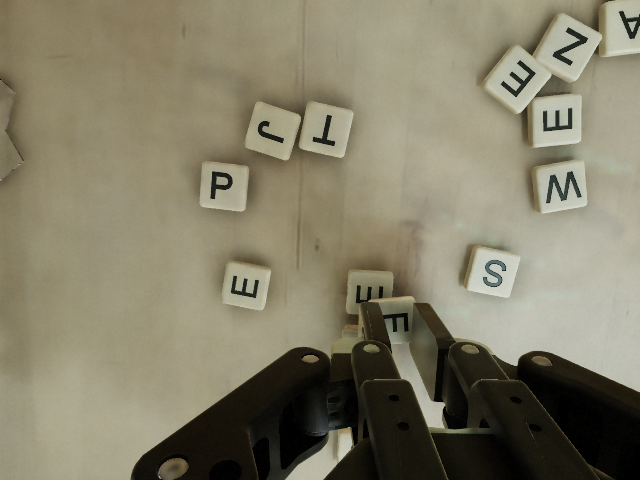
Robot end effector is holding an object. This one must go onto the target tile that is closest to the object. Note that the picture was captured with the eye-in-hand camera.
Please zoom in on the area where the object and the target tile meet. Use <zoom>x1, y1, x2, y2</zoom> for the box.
<zoom>290, 240, 440, 390</zoom>
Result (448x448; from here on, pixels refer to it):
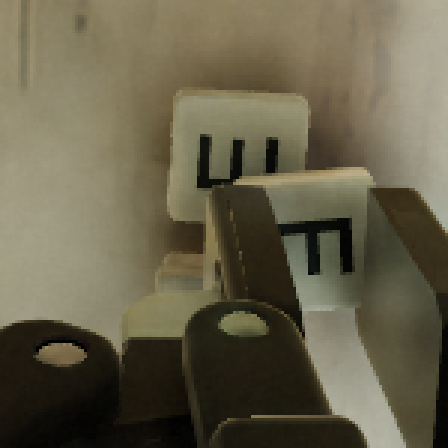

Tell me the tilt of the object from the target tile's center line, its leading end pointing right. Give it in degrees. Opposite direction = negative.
-1.4

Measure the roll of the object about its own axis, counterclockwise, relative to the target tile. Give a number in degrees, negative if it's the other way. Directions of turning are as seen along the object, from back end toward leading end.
8.2

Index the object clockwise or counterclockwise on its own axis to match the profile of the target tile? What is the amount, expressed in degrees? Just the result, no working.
Clockwise, 8.2 deg
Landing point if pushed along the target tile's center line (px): [299, 224]
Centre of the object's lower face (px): [303, 236]

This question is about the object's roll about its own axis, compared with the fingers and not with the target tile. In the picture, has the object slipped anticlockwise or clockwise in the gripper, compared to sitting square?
anticlockwise

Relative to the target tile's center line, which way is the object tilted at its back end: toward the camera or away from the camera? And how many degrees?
Away, 2.4 deg

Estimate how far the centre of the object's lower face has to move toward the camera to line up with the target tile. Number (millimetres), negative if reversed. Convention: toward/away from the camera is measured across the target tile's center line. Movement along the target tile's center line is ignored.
11.4

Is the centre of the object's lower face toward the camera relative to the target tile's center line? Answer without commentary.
No
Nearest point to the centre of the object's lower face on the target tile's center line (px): [241, 172]
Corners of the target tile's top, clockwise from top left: [175, 93], [311, 100], [301, 230], [167, 222]
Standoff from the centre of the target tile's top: 4.7 mm
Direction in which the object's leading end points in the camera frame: [0.00, -0.19, 0.98]
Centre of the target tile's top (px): [238, 162]
